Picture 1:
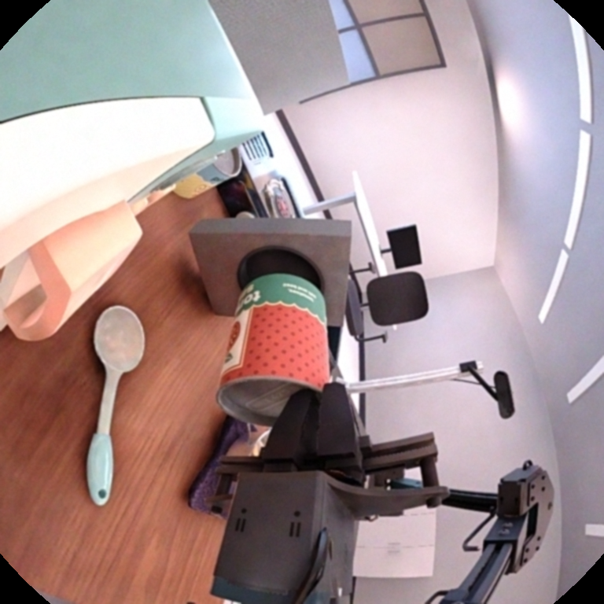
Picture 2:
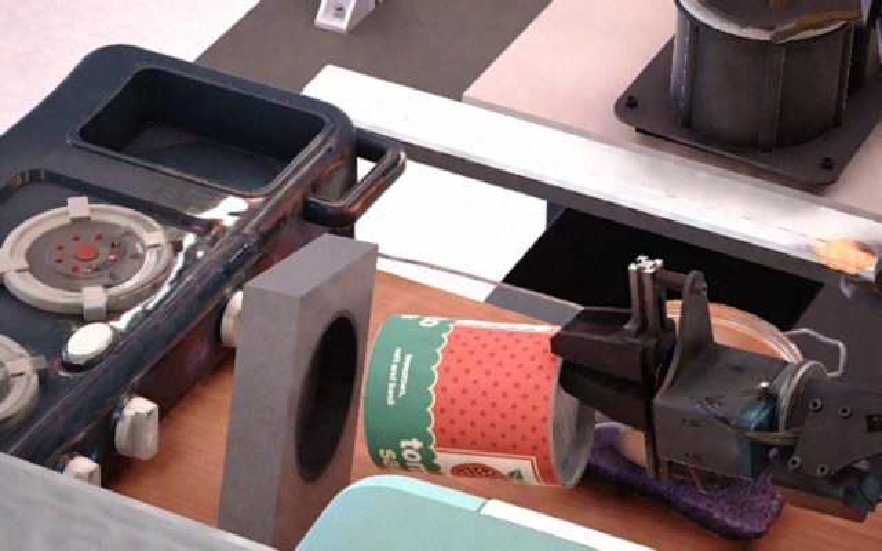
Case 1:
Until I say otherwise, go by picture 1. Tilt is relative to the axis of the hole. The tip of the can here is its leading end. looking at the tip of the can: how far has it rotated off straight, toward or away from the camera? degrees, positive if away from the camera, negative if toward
+3°
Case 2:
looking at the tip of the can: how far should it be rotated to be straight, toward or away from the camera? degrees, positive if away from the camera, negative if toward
-3°
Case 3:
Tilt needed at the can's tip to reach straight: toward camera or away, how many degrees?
Toward, 3°
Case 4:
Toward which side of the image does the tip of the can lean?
Left
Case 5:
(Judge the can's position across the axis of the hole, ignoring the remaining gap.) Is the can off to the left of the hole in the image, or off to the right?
It's off to the right.
